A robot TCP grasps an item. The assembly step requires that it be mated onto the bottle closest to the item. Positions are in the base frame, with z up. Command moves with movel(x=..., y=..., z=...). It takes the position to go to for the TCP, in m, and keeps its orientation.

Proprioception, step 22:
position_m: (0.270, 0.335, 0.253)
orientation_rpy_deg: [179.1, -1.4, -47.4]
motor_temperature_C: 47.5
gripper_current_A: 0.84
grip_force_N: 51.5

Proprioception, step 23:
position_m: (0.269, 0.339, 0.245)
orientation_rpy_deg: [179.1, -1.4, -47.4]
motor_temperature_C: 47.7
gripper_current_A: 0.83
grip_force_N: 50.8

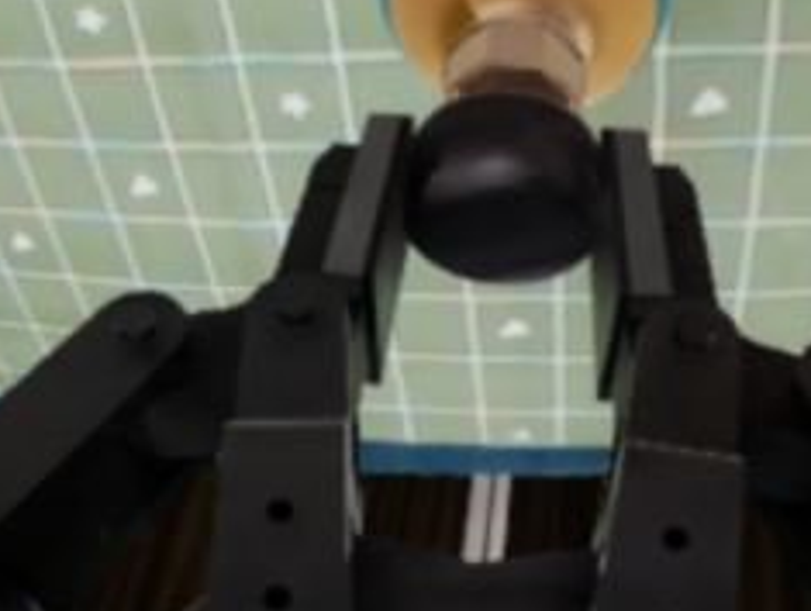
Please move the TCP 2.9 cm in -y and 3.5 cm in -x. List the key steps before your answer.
Now at (0.269, 0.339, 0.245)
Move by (-0.035, -0.029, 0.000)
x: 0.269 - 0.035 = 0.234
y: 0.339 - 0.029 = 0.310
z: 0.245 + 0.000 = 0.245
So: movel(x=0.234, y=0.310, z=0.245)
